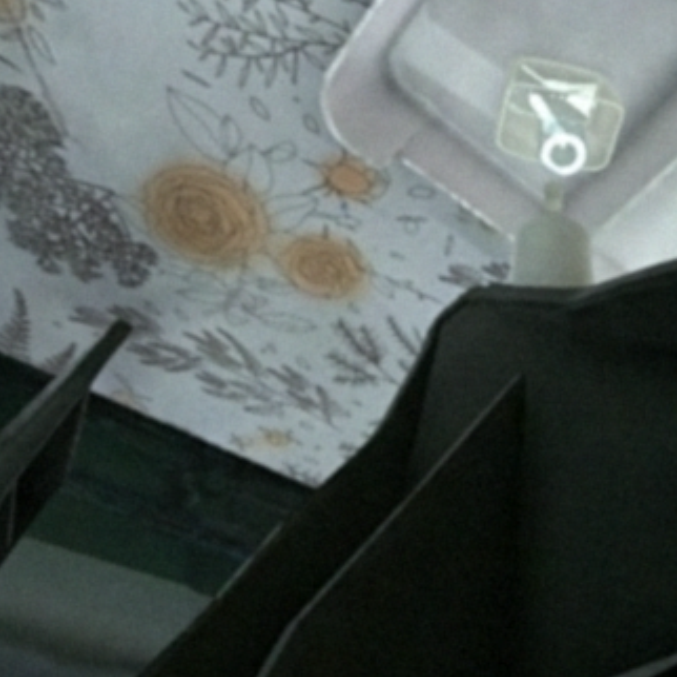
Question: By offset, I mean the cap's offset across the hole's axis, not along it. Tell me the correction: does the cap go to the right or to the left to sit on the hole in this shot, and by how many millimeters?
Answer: To the right, 3 millimeters
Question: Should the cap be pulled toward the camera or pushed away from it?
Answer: pulled
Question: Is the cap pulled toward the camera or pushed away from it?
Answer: pushed
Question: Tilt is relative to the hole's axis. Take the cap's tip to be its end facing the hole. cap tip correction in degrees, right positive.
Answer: -3
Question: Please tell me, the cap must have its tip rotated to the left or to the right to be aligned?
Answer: To the left.
